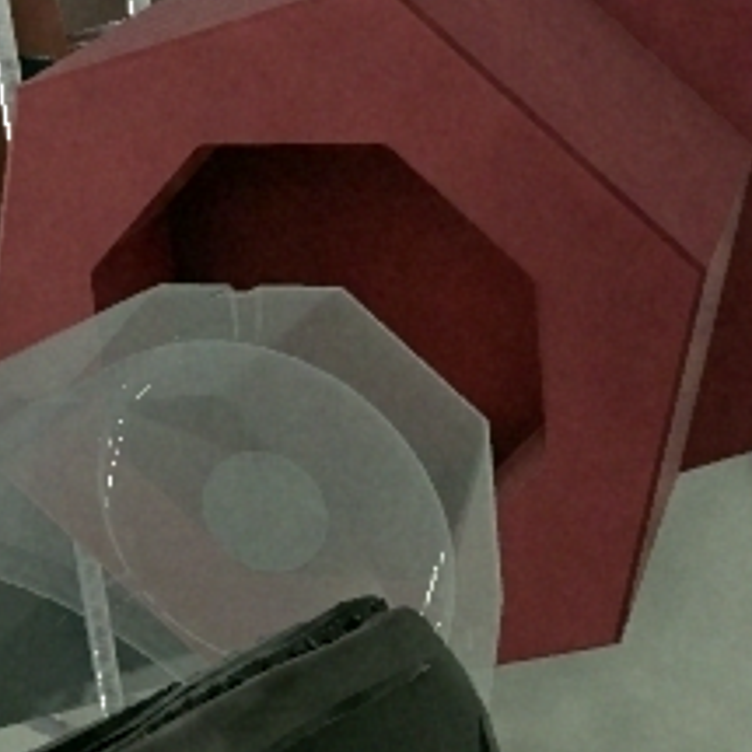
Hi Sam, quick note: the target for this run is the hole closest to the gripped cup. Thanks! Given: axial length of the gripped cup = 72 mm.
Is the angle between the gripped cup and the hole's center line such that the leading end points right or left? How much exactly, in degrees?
0°
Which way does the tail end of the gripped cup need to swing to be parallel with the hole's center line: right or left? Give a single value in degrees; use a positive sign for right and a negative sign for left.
0
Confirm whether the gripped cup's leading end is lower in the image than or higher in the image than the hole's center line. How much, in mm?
lower, 0.2 mm
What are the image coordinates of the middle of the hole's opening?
[313, 365]
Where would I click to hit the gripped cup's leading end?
[273, 499]
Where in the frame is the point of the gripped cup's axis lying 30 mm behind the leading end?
[162, 654]
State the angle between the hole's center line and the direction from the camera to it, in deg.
29°
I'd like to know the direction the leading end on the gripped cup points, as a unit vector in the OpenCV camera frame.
[0.28, -0.26, 0.92]
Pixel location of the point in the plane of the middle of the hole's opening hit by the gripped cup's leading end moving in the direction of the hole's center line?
[364, 373]
